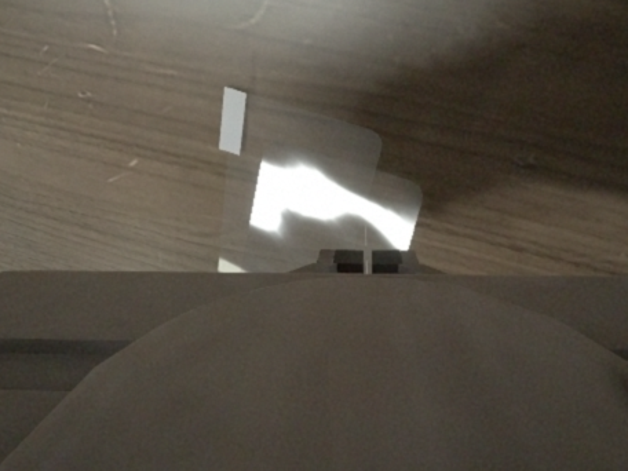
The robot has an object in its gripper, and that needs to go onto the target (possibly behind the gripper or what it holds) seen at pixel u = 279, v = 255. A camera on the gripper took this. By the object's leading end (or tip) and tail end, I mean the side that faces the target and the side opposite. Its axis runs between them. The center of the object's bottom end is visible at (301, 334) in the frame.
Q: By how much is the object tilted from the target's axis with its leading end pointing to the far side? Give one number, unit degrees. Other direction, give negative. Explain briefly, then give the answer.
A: If it were straight, the object would be seen about 53° from end-on
It's seen about 39° from end-on
Its tail end leans 53 - 39 = 14° to the near side, so its leading end points to the far side
So: 14

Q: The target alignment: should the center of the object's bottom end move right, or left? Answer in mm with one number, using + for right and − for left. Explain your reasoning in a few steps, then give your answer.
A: Leading end at (301, 334), target at (279, 255)
Gap along the axis ≈ 31.6 mm
Pushed straight on, it lands at (323, 278)
Its miss has a component of 50.4 px right
Scale that way ≈ 2.23 px/mm
Offset = 50.4 / 2.23 = 22.6 mm
So: -22.6

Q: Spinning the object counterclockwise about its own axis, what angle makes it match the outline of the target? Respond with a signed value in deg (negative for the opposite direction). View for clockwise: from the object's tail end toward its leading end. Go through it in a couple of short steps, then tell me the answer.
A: Across its leading end, its midline runs from (233, 309) to (373, 361)
Matched to the target, that would run from (233, 308) to (373, 362)
So it's rolled about 1° counterclockwise
So: -1

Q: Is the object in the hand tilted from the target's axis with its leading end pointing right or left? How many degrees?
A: 5 deg right

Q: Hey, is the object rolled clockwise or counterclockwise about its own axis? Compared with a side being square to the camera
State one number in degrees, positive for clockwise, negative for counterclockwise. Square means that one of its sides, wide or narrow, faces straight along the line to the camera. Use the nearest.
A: -11

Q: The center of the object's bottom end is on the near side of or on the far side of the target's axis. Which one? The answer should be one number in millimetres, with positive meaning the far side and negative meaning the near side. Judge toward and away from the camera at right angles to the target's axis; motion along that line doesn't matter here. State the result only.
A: 1.8

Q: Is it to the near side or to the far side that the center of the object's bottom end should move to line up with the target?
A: near side
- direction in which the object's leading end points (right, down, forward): [0.24, -0.25, 0.94]
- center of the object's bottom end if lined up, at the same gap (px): (251, 307)
